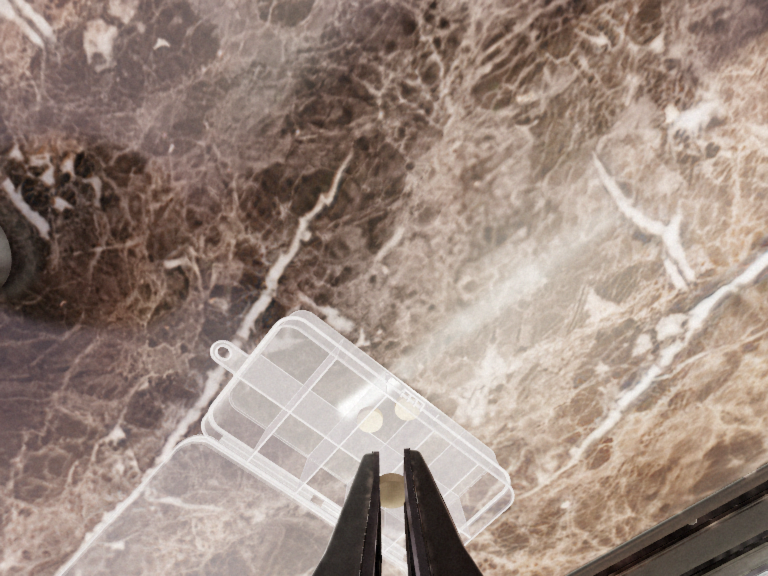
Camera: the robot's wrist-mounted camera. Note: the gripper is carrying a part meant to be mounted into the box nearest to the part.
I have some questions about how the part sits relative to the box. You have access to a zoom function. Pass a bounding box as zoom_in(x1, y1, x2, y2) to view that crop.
zoom_in(270, 370, 450, 550)
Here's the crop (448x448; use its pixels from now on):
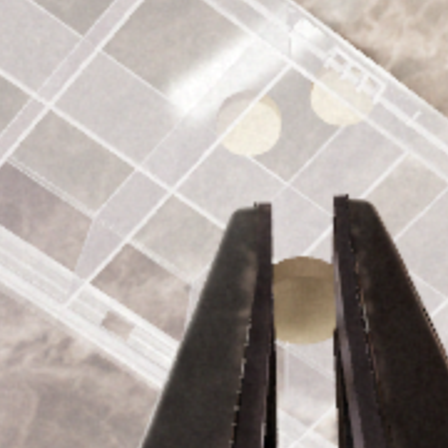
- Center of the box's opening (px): x=289, y=171
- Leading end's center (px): x=302, y=279
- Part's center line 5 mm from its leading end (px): x=303, y=317
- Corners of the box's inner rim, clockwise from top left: x=291, y=65, x=405, y=150, x=287, y=268, x=175, y=190
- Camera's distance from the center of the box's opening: 12.7 cm
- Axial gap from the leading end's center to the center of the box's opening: 19.7 mm
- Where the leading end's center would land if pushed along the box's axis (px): x=299, y=170
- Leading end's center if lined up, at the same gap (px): x=290, y=279
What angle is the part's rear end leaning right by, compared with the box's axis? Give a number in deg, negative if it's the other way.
0
